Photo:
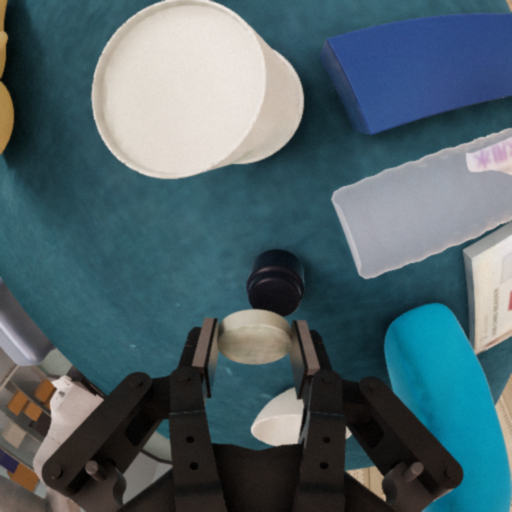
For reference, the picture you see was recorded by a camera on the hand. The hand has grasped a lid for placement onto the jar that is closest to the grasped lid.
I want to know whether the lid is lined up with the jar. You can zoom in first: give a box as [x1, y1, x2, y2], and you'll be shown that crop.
[200, 250, 350, 400]
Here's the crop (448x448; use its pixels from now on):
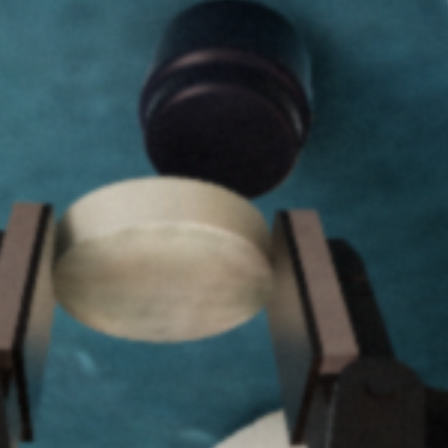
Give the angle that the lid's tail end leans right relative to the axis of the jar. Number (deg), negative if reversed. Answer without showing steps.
9
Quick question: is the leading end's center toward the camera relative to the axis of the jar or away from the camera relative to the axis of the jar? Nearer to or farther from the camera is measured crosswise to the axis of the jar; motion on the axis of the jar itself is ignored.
Toward
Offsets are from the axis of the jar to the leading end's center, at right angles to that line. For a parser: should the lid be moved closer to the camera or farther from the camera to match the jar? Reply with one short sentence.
It should be moved farther from the camera.
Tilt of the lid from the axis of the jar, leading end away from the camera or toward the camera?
Toward
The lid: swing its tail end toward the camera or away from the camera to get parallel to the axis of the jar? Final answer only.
Toward
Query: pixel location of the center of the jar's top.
(220, 149)
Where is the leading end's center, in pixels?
(162, 244)
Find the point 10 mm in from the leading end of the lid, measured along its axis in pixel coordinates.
(162, 289)
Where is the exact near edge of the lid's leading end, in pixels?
(174, 175)
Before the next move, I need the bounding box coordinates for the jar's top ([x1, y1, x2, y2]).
[143, 86, 298, 205]
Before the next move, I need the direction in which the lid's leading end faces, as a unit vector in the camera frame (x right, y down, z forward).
[-0.01, -0.61, 0.79]
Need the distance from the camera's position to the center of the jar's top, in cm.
16.9 cm
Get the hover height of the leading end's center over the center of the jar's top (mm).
32.6 mm
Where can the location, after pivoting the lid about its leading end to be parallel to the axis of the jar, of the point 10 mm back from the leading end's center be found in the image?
(154, 285)
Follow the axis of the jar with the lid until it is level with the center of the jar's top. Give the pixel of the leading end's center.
(184, 135)
